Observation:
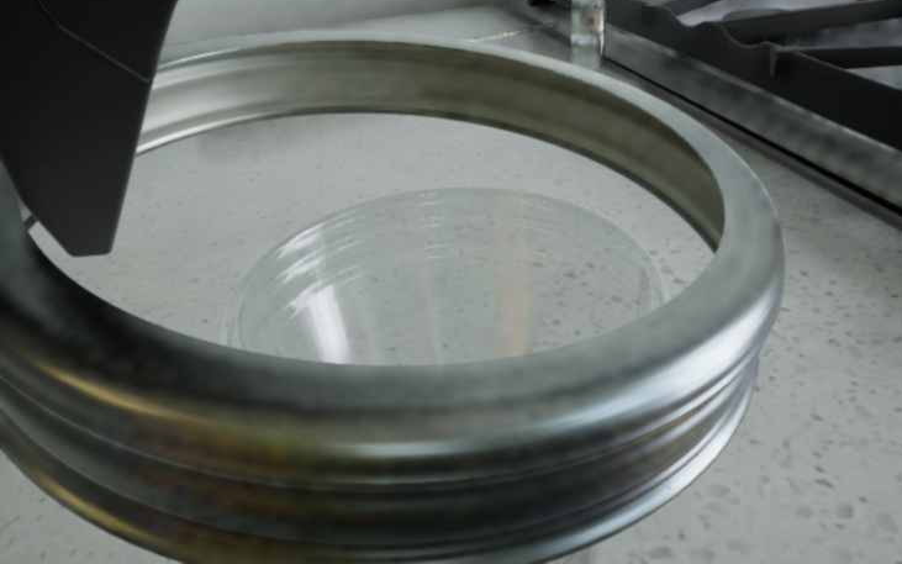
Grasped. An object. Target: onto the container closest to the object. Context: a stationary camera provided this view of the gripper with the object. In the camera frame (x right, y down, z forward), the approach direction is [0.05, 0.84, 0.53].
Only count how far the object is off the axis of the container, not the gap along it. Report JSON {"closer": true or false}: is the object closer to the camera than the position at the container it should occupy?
{"closer": true}

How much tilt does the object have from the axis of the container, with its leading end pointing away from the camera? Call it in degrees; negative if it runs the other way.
4

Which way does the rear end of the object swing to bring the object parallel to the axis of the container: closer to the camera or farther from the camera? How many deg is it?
Farther, 4 degrees

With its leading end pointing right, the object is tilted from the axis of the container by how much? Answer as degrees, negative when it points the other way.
-8

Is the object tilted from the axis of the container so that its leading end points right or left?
Left
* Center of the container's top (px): (444, 277)
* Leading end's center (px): (391, 251)
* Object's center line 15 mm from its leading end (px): (395, 142)
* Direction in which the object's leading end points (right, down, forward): [-0.10, 0.81, 0.57]
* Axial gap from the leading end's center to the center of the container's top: 26.7 mm
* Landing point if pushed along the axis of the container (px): (413, 406)
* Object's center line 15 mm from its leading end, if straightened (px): (376, 139)
